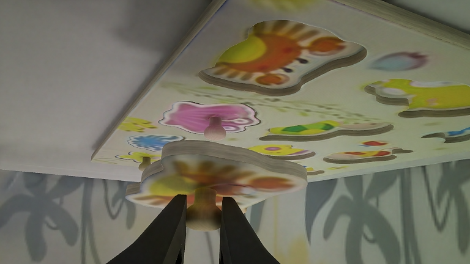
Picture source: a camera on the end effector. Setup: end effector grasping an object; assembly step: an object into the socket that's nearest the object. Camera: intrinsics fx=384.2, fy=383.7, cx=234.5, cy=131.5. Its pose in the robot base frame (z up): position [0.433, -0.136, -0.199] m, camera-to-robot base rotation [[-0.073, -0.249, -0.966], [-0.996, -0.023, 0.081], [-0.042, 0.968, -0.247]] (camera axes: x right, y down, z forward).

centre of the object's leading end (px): [210, 181]
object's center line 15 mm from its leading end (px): [207, 229]
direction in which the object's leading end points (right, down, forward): [0.04, -0.90, 0.43]
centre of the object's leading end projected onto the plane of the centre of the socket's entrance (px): [217, 52]
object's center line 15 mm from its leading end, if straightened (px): [207, 230]
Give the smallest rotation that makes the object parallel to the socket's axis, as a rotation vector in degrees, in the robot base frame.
[-1, -11, 0]
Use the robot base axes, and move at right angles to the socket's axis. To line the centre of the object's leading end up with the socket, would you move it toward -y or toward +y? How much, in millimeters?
-y, 20.5 mm
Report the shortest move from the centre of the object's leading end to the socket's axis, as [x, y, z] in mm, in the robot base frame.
[-11.1, -20.5, 0.0]
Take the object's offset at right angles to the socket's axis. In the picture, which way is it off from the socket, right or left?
left
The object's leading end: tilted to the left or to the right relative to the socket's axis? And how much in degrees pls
0 degrees
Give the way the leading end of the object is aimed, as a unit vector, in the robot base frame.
[-0.19, 0.01, -0.98]
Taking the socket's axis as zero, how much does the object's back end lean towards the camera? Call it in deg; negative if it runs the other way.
11
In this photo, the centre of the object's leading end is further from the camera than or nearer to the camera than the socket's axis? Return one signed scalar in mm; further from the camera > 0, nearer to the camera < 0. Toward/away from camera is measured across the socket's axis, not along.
-10.0
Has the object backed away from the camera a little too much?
No
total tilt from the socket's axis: 11 degrees
